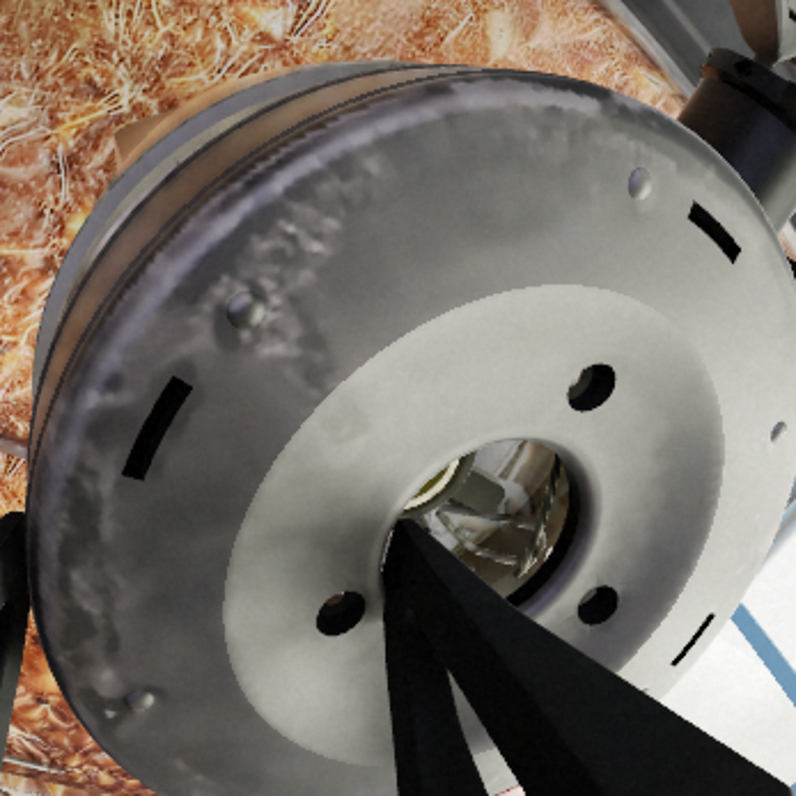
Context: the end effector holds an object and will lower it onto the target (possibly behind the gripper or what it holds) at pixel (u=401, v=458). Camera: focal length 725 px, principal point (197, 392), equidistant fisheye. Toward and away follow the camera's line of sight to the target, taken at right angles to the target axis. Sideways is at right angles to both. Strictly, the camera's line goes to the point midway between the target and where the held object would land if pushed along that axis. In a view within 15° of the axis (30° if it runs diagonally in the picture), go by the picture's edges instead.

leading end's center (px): (438, 484)
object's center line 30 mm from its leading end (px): (510, 572)
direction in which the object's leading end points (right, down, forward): [-0.12, -0.37, 0.92]
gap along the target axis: 9.2 mm
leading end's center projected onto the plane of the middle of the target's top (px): (424, 459)
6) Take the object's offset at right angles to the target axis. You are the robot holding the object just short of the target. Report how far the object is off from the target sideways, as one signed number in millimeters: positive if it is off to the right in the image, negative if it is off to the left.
+4.1 mm
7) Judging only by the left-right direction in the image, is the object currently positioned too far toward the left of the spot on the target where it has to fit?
No
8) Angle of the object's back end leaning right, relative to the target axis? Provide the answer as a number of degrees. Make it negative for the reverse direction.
6.4
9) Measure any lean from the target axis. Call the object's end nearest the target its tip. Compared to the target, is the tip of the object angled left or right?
Left.
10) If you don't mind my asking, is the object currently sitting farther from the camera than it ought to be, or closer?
farther
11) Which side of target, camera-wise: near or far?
Far.
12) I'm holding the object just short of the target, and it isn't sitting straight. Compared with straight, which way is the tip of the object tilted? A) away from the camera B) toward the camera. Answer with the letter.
A
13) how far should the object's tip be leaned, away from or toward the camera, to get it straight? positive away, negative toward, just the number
-2.4°
